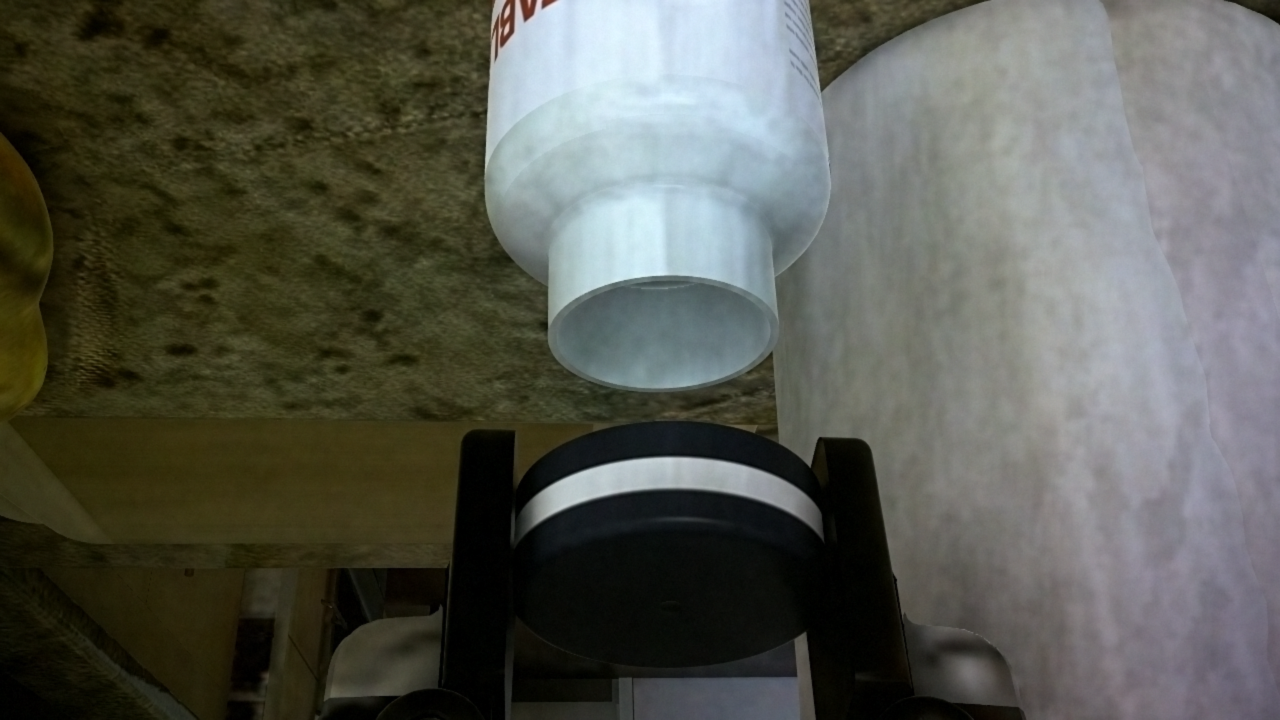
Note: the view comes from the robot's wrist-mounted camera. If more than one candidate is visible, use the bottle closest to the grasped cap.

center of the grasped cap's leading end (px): [668, 504]
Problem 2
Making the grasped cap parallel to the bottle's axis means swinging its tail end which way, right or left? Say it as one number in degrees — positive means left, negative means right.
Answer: -1
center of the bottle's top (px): [663, 338]
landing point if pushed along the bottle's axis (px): [662, 350]
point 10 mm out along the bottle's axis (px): [666, 403]
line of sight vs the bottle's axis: 60°
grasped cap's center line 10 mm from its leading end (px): [669, 574]
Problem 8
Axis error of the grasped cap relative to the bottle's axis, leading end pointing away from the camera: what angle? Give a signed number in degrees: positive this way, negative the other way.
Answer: 8
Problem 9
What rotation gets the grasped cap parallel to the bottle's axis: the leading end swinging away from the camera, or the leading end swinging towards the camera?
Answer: towards
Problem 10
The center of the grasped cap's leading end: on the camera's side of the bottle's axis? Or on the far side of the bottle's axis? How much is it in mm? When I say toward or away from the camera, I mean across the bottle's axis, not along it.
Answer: far side, 3 mm
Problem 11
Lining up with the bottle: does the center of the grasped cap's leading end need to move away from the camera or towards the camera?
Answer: towards
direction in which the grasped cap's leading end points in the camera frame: [0.00, -0.79, 0.61]
